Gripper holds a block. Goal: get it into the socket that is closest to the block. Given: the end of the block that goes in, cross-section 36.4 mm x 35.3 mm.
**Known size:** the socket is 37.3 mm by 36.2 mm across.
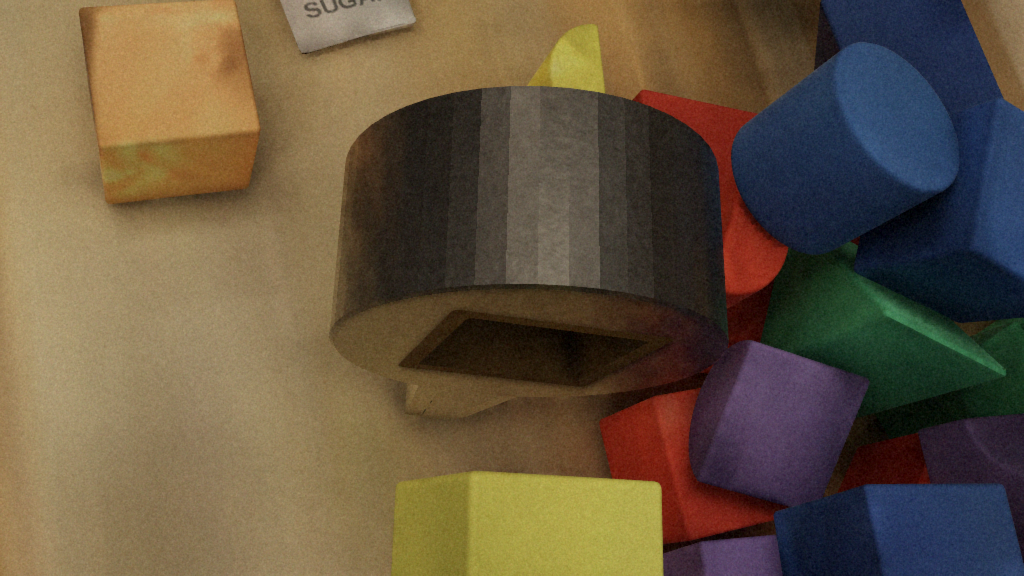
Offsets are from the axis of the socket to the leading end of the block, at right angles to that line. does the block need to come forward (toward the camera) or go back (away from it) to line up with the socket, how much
back, 15.5 mm
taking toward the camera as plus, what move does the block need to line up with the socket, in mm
-15.5 mm
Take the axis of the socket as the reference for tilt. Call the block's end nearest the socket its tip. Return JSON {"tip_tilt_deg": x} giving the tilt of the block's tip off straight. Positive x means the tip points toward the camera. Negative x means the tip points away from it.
{"tip_tilt_deg": 3.9}
